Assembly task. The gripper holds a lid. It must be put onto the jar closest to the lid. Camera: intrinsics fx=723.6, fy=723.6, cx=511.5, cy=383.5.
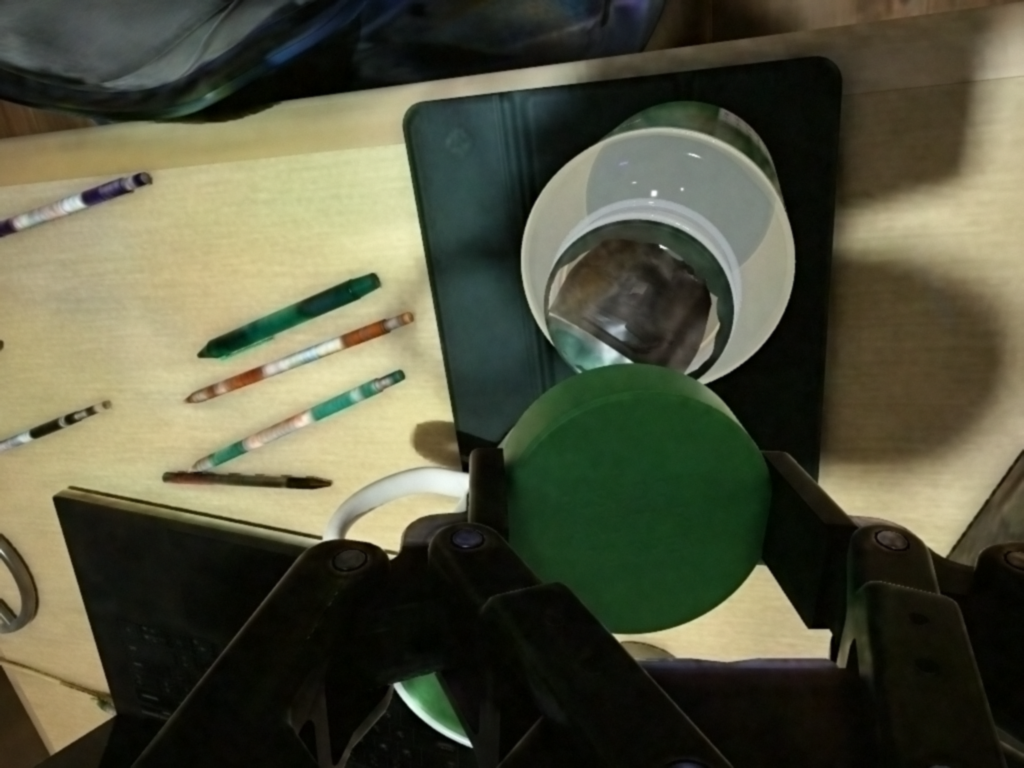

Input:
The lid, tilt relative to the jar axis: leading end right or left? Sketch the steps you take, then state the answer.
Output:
Leading end at [623, 483]
10 mm back along its center line: [631, 503]
If it were straight, that would be at [617, 507]
The difference has a component of 11.8 px right
At about 4.5 px/mm, that's 11.8 / 4.5 = 2.6 mm
Its back end leans asin(2.6 / 10) = 15° that way, so its leading end points left
Answer: Left

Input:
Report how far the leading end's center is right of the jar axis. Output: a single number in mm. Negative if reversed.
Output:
9.0

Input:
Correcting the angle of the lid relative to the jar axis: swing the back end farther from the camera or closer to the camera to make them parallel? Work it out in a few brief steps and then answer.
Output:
Leading end at [623, 483]
10 mm back along its center line: [631, 503]
If it were straight, that would be at [617, 507]
The difference has a component of 6.2 px closer to the camera
At about 3.63 px/mm, that's 6.2 / 3.63 = 1.7 mm
Its back end leans asin(1.7 / 10) = 10° that way, so its leading end points farther from the camera
Answer: Farther

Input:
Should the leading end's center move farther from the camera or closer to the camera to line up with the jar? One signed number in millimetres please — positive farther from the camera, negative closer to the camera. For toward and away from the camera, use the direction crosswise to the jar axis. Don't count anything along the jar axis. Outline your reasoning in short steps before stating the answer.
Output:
Leading end at [623, 483], jar at [634, 314]
Gap along the axis ≈ 29.7 mm
Pushed straight on, it lands at [638, 424]
Its miss has a component of 105.0 px farther from the camera
Scale that way ≈ 3.42 px/mm
Offset = 105.0 / 3.42 = 30.7 mm
Answer: -30.7

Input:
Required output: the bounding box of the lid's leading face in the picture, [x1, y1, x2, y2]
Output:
[497, 362, 749, 591]

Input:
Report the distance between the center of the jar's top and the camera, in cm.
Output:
18.9 cm

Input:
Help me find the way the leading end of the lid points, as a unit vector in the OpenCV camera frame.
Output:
[-0.02, -0.32, 0.95]

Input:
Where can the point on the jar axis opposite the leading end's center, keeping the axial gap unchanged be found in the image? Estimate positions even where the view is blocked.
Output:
[618, 360]
